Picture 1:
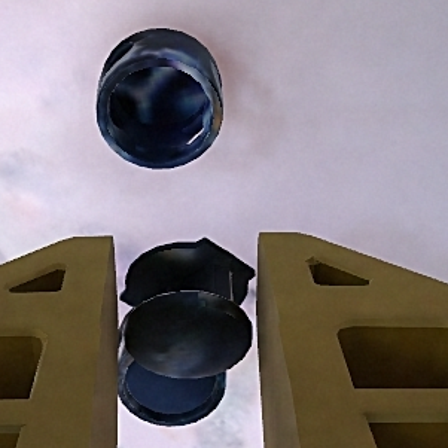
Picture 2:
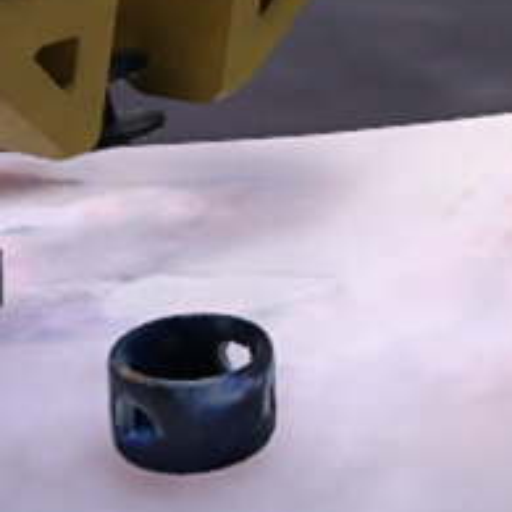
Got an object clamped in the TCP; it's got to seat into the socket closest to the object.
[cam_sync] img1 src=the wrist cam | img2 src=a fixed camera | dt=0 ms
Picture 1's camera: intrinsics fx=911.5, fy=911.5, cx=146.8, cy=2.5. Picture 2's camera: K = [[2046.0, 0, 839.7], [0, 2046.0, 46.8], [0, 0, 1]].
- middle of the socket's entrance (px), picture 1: (159, 115)
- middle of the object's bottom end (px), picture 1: (186, 280)
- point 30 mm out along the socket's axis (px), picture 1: (152, 261)
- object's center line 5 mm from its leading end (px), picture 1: (187, 320)
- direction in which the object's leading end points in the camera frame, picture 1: [0.01, -0.59, 0.81]
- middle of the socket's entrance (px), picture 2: (191, 347)
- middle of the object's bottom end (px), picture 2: (98, 138)
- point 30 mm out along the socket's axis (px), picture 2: (178, 74)
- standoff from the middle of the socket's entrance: 21.9 mm
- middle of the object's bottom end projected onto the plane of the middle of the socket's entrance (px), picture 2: (110, 334)
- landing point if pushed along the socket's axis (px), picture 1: (185, 173)
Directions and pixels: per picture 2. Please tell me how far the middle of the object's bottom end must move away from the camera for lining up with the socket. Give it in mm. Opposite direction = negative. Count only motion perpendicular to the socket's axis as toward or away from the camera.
-4.5
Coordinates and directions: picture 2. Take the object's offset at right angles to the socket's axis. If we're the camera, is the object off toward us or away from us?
away from us
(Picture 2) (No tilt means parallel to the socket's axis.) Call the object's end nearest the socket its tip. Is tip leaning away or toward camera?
toward
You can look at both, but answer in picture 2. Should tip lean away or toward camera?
away
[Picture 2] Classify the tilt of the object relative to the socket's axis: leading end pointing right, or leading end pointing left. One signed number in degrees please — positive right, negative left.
10
